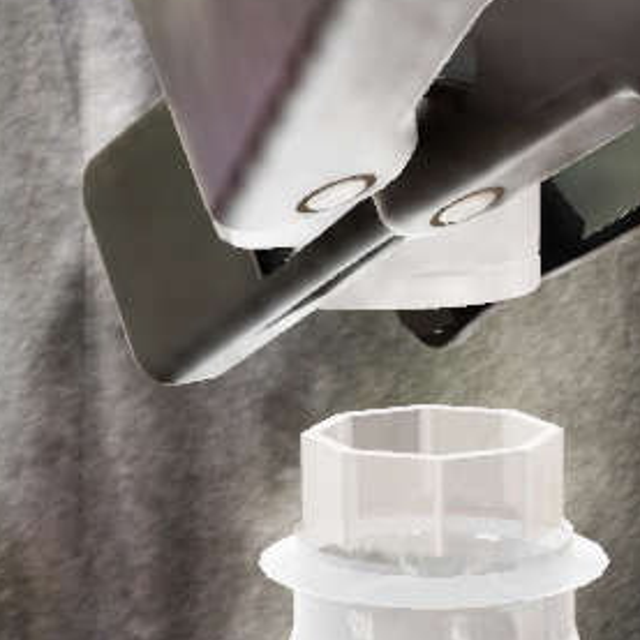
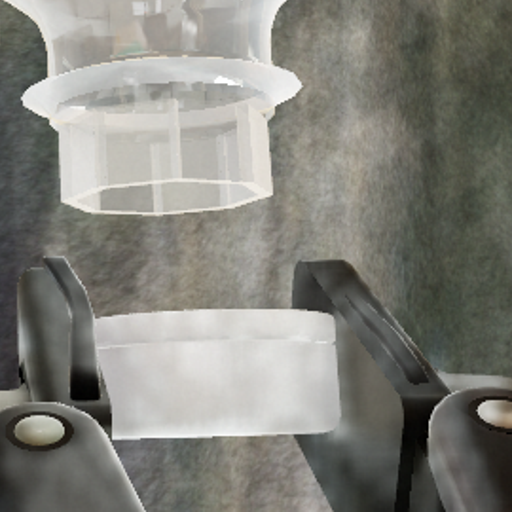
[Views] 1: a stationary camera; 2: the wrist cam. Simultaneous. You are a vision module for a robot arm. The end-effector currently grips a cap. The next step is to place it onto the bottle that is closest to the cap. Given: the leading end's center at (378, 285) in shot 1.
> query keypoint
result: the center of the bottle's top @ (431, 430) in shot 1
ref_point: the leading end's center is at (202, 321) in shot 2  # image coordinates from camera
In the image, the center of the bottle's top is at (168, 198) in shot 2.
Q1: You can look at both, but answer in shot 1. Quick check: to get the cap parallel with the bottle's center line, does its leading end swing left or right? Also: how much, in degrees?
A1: 0.2 degrees right
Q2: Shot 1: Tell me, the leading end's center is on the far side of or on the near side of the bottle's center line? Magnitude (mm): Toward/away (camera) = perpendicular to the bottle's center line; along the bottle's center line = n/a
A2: 0.3 mm to the near side
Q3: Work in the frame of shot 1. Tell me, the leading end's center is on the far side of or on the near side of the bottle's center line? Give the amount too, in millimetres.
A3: 0.3 mm to the near side
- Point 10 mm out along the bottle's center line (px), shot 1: (430, 320)
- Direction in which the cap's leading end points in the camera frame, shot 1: [0.01, 0.99, 0.11]
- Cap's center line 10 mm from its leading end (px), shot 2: (207, 414)
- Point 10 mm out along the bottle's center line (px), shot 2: (173, 289)
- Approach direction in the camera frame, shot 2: [-0.04, -0.96, 0.27]
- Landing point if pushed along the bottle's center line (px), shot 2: (194, 202)
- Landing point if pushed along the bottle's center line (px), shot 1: (379, 431)
